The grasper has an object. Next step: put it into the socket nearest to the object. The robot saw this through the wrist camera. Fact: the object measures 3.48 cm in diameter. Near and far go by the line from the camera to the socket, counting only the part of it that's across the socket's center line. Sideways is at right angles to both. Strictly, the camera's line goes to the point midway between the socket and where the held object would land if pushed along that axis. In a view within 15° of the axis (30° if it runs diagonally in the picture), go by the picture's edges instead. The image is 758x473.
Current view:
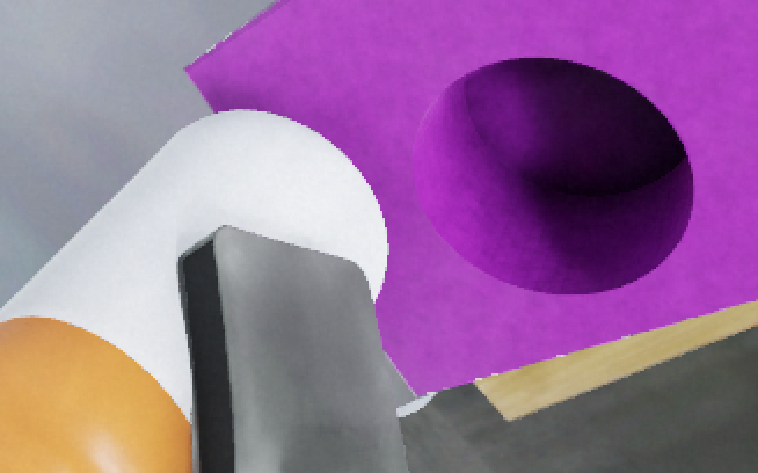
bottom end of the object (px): [271, 217]
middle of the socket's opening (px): [542, 181]
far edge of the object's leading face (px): [230, 293]
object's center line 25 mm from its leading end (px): [185, 320]
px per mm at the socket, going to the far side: 6.6
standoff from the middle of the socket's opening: 17 mm
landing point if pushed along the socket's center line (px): [317, 164]
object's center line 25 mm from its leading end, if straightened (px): [183, 320]
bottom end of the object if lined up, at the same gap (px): [516, 244]
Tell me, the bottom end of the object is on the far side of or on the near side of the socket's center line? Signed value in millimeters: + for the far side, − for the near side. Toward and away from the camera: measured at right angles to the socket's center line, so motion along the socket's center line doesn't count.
18
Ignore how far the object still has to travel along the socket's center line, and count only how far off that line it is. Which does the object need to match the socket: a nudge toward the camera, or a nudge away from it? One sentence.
It needs a nudge toward the camera.
